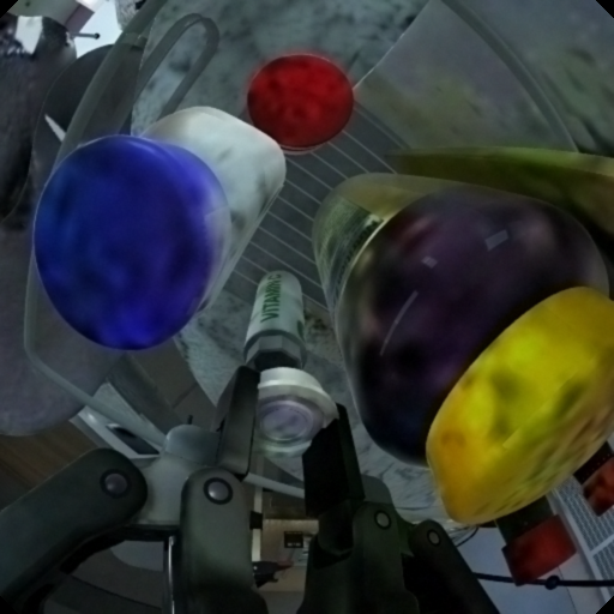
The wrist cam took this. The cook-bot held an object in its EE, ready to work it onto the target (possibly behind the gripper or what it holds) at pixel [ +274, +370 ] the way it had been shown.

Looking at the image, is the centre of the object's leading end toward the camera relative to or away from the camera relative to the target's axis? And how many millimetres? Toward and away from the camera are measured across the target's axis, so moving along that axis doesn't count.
3 mm toward

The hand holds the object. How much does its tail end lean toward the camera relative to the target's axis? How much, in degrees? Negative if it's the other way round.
3.9

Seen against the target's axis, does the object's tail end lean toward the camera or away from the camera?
Toward

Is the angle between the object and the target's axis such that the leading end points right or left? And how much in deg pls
1.8 degrees left

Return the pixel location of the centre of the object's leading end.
(282, 399)

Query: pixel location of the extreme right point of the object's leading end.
(323, 399)

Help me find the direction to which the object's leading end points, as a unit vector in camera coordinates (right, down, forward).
[-0.09, -0.39, 0.91]

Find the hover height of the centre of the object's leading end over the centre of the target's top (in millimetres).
19

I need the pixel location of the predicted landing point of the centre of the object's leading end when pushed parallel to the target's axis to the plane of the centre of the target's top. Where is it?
(283, 365)

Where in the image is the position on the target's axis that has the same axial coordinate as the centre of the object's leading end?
(272, 405)

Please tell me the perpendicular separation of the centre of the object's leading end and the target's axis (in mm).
5
